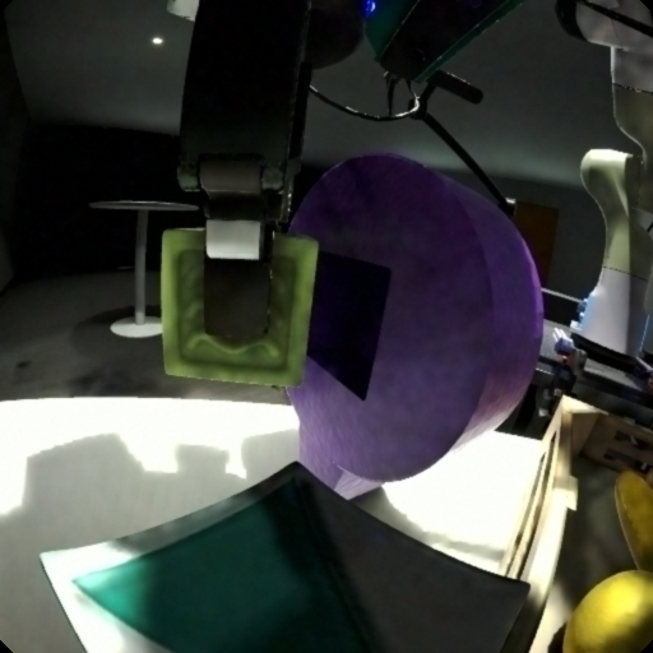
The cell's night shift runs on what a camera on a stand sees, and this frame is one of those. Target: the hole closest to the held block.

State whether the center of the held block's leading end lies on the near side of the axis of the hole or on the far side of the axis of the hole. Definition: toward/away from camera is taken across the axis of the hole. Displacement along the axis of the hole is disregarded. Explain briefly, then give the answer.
Leading end at [307, 301], hole at [338, 318]
Gap along the axis ≈ 14.8 mm
Pushed straight in, it lands at [335, 301]
Its miss has a component of 2.9 px to the far side
Scale that way ≈ 1.27 px/mm
Offset = 2.9 / 1.27 = 2.3 mm
Final answer: far side
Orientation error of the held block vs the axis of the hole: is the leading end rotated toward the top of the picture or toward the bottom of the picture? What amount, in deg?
down, 6 deg
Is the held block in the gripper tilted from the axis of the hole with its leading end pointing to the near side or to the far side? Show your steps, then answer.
If it were straight, the held block would be seen about 61° from end-on
It's seen about 86° from end-on
Its tail end leans 86 - 61 = 25° to the far side, so its leading end points to the near side
Final answer: near side
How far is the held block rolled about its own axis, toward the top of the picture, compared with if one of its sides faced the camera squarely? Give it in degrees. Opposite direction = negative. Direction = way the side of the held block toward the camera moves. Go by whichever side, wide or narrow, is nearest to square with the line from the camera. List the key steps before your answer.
Across its leading end, its midline runs from [300, 359] to [314, 237]
Square to the camera, that would run from [301, 364] to [313, 238]
So it's rolled about 13° toward the bottom of the picture
Final answer: -13
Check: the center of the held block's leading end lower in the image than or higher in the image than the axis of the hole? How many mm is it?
higher, 7.6 mm
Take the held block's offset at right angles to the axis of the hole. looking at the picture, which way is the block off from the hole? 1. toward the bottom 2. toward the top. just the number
2
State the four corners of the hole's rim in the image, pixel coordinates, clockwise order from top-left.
[316, 249], [392, 268], [365, 402], [303, 352]
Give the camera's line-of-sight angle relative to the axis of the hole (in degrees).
55 deg
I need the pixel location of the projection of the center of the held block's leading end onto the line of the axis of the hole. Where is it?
[309, 319]
